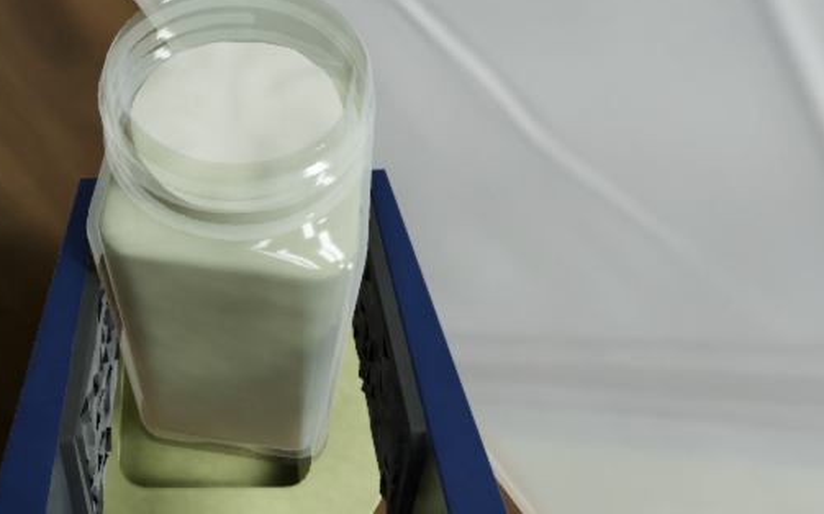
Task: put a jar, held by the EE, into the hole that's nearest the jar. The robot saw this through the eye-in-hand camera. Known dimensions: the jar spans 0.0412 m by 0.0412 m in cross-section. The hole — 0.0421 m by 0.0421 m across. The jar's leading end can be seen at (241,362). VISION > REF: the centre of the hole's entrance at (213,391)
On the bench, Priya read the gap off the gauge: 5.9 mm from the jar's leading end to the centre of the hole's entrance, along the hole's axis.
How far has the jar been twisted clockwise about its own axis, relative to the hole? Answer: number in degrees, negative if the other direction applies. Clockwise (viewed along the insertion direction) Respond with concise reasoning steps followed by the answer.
Across its leading end, its midline runs from (152,349) to (332,375)
Matched to the hole, that would run from (150,365) to (331,358)
So it's rolled about 11° clockwise
Answer: 11

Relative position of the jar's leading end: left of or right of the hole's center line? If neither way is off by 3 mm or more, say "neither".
right

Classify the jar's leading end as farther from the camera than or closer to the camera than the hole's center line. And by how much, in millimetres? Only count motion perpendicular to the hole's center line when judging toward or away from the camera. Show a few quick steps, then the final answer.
Leading end at (241,362), hole at (213,391)
Gap along the axis ≈ 5.9 mm
Pushed straight in, it lands at (238,373)
Its miss has a component of 23.0 px farther from the camera
Scale that way ≈ 4.12 px/mm
Offset = 23.0 / 4.12 = 5.6 mm
Answer: 5.6 mm farther

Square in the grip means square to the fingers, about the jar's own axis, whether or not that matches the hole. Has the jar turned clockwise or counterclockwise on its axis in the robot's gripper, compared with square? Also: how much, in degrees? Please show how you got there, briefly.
Across its leading end, its midline runs from (152,349) to (332,375)
Square in the fingers, that would run from (150,364) to (332,359)
So it's rolled about 10° clockwise
Answer: 10° clockwise

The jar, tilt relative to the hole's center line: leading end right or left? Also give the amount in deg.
6° right
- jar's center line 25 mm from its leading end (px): (240,313)
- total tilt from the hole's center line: 7°
